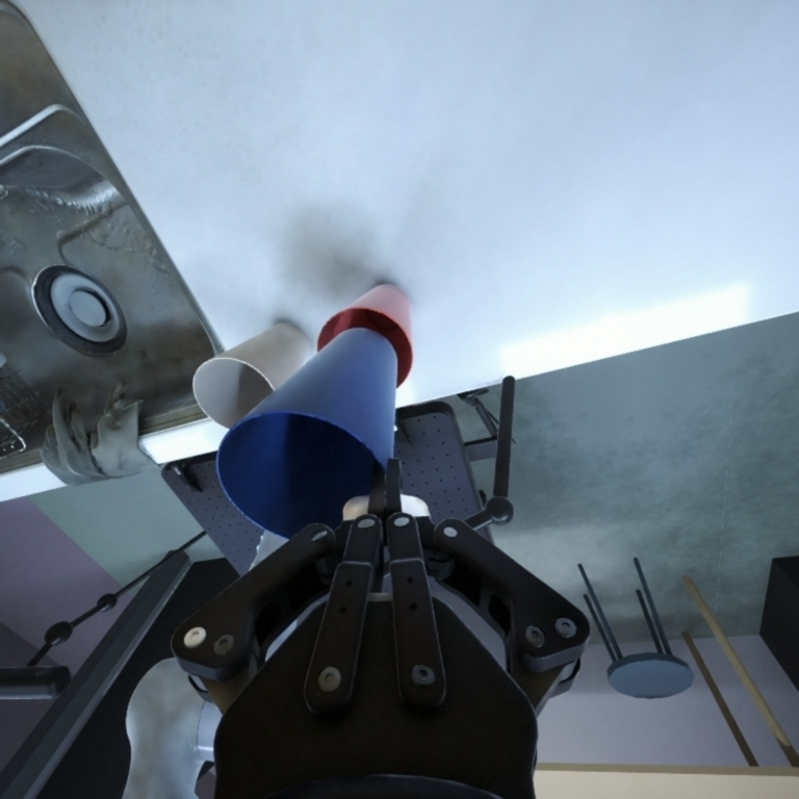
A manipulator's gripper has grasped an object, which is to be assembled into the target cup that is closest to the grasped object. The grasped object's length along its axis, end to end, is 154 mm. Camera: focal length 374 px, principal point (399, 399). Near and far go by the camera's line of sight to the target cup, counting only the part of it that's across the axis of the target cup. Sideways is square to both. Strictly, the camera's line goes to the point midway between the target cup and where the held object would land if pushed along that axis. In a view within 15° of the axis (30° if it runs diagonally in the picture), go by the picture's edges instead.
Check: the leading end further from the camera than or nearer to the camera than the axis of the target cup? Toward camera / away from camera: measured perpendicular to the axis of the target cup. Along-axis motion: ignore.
Nearer

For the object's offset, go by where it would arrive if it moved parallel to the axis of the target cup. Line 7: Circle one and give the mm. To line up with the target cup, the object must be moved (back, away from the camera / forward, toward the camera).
Back, away from the camera, 8.2 mm
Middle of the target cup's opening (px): (364, 355)
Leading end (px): (363, 360)
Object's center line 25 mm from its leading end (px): (356, 373)
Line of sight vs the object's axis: 27°
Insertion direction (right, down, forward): [0.11, -0.50, 0.86]
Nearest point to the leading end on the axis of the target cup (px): (358, 367)
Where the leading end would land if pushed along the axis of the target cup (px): (368, 348)
